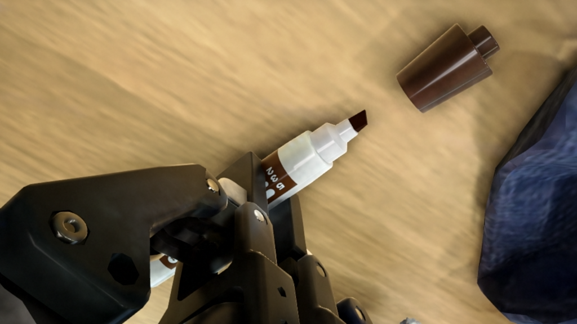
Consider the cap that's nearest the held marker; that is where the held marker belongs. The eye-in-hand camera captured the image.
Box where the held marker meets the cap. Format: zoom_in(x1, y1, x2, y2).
zoom_in(280, 0, 480, 200)
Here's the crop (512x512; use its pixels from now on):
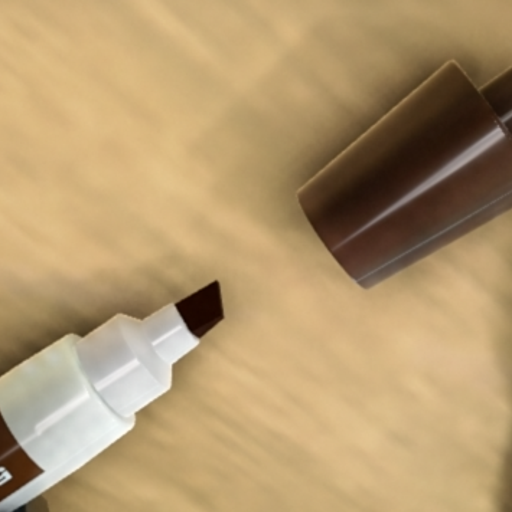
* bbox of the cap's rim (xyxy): [298, 196, 364, 286]
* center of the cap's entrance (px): (332, 241)
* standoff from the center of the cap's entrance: 15.2 mm
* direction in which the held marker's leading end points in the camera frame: [0.78, -0.54, -0.32]

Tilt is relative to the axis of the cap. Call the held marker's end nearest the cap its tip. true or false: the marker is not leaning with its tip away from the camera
false
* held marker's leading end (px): (224, 291)
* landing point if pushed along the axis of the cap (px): (321, 222)
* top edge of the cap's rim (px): (299, 196)
